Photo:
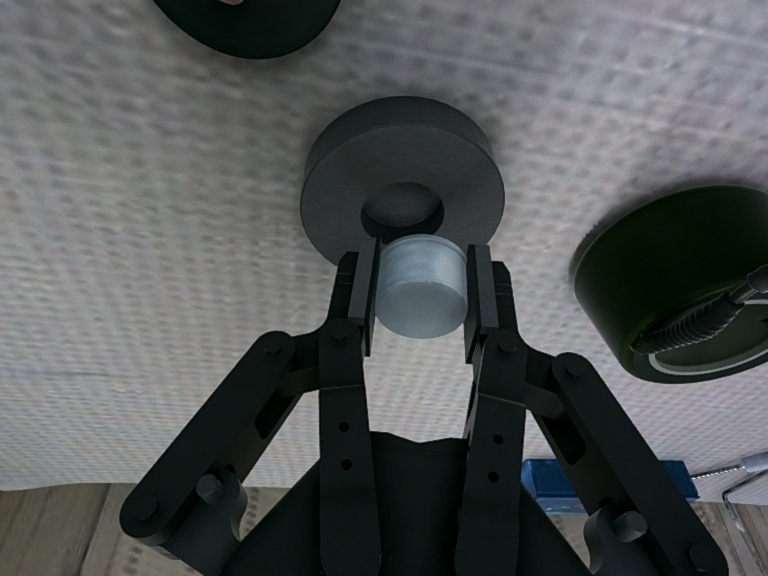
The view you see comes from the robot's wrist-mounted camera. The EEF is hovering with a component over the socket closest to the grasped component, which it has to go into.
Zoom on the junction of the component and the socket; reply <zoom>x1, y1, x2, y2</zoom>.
<zoom>300, 120, 510, 330</zoom>
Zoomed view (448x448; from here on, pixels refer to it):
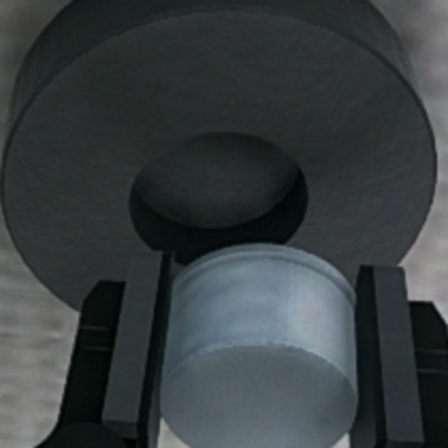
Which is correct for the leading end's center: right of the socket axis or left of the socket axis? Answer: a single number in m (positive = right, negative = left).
0.006
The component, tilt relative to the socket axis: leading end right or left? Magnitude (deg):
6 deg right
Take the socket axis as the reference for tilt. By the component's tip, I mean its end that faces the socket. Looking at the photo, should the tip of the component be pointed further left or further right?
It should be pointed further left.
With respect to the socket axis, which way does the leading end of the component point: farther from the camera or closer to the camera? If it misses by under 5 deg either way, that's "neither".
neither
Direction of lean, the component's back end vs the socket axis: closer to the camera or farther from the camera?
Closer
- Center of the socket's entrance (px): (218, 205)
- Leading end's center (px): (260, 316)
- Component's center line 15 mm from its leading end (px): (258, 381)
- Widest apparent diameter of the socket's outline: 180 px
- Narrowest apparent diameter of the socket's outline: 137 px
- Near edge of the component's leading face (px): (254, 242)
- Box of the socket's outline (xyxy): [128, 131, 307, 270]
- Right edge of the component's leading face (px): (359, 313)
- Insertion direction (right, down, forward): [-0.03, -0.76, 0.65]
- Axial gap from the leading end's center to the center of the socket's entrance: 0.030 m
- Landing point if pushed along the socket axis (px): (247, 203)
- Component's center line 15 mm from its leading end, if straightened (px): (268, 382)
